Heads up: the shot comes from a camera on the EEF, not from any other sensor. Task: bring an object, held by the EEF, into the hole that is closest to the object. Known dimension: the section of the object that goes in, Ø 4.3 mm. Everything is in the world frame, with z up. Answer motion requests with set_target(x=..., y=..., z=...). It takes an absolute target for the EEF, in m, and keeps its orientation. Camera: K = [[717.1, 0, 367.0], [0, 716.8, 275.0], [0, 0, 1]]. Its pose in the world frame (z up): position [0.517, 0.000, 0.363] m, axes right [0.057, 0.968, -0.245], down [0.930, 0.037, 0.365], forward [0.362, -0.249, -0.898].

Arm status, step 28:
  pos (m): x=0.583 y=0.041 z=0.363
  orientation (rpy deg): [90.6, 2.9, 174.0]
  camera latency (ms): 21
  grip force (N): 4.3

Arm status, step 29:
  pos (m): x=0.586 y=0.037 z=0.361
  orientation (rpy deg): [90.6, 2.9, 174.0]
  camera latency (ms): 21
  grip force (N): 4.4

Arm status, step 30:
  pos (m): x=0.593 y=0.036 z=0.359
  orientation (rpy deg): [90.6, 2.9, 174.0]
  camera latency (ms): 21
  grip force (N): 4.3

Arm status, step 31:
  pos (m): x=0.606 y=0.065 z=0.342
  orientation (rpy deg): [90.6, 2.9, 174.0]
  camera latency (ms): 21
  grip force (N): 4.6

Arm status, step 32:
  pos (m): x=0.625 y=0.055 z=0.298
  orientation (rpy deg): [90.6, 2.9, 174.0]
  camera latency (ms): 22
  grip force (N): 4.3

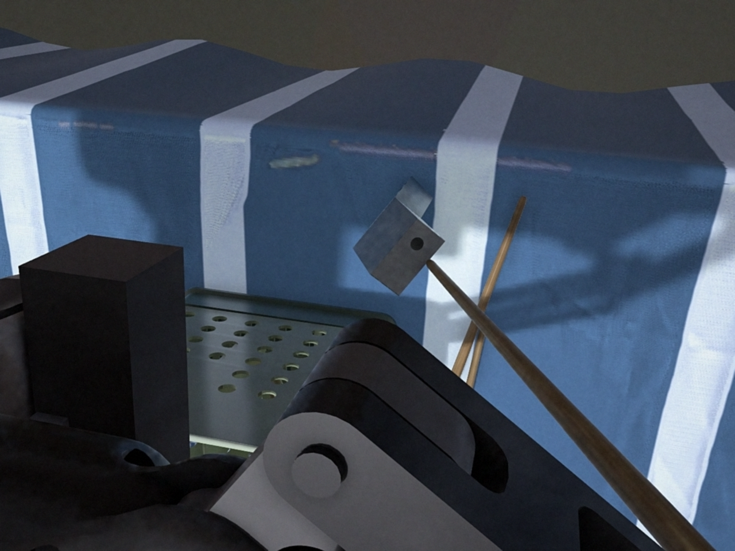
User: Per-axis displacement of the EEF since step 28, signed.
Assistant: x=0.042 y=0.014 z=-0.065

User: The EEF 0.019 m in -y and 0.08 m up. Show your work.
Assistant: Now at x=0.625 y=0.055 z=0.298
Move by x=0.000 y=-0.019 z=0.080
x: 0.625 + 0.000 = 0.625
y: 0.055 - 0.019 = 0.036
z: 0.298 + 0.080 = 0.378
Answer: set_target(x=0.625, y=0.036, z=0.378)

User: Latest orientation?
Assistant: [90.6, 2.9, 174.0]

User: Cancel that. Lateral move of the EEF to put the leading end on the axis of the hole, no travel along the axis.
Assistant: set_target(x=0.617, y=0.051, z=0.300)
